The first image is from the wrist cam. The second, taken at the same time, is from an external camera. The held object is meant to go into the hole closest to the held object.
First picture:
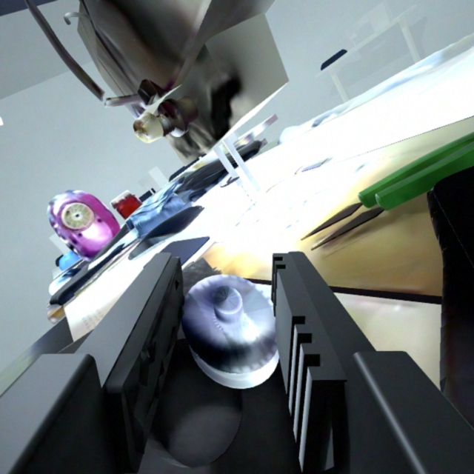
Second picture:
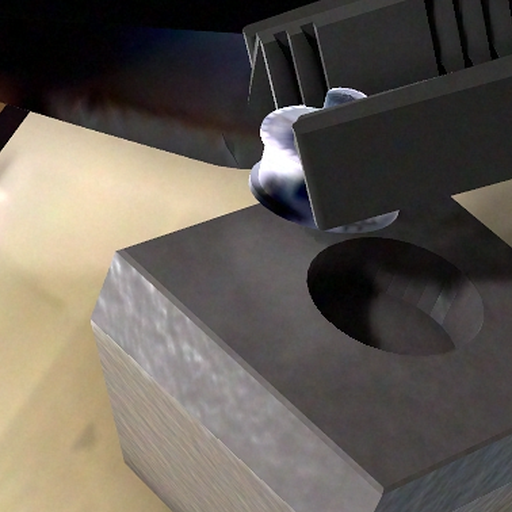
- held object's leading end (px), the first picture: (233, 336)
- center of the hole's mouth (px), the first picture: (187, 394)
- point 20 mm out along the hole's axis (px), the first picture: (156, 370)
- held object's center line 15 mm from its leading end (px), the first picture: (231, 306)
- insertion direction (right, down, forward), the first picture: [0.17, 0.64, 0.75]
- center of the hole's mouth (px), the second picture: (396, 295)
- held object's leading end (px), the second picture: (324, 195)
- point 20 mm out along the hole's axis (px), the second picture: (447, 185)
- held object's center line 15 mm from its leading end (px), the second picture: (353, 102)
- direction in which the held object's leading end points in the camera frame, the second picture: [-0.26, 0.83, 0.49]
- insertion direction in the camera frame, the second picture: [-0.31, 0.74, 0.60]
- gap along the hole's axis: 6.3 mm
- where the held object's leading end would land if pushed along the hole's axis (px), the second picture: (309, 229)
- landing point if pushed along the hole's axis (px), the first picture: (237, 345)
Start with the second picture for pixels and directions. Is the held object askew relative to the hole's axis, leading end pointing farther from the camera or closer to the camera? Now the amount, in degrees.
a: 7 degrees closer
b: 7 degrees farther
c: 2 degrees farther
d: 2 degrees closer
a
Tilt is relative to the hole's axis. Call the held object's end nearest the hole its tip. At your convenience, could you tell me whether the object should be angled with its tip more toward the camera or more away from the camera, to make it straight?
Away
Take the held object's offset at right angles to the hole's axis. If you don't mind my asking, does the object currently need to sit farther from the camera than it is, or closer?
closer
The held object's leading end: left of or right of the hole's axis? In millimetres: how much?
left, 15.3 mm
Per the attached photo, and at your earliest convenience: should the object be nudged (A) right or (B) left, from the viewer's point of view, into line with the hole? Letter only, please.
A
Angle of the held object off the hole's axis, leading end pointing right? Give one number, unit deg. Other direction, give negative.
5
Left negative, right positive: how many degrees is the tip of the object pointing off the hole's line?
5°
